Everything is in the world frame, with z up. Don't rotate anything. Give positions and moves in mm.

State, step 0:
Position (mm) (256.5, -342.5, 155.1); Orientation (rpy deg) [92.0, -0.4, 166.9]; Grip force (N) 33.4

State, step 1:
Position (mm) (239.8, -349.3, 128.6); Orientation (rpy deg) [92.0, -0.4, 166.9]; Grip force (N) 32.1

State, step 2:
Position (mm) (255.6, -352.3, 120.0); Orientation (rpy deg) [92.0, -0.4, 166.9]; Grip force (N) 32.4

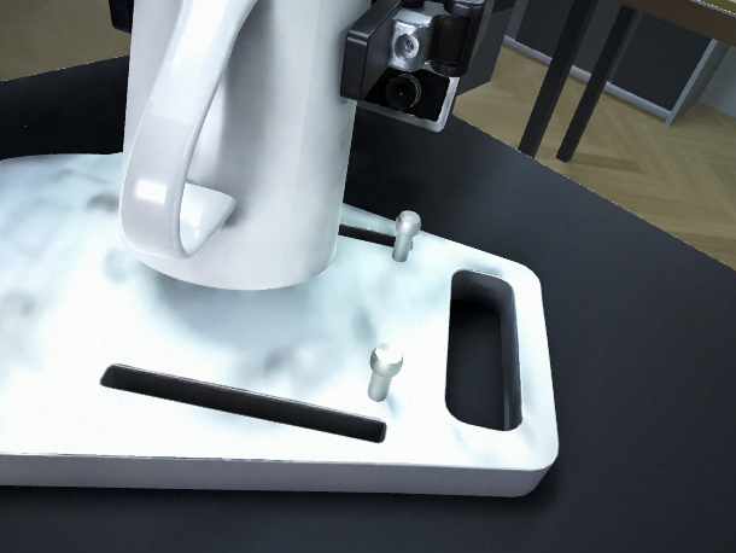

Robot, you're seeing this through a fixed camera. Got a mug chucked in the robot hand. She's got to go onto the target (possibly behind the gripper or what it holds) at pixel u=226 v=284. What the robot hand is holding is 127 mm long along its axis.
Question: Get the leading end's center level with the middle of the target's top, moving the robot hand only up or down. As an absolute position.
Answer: (255.6, -352.3, 99.5)
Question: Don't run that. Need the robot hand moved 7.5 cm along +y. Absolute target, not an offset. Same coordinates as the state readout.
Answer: (255.6, -277.3, 120.0)
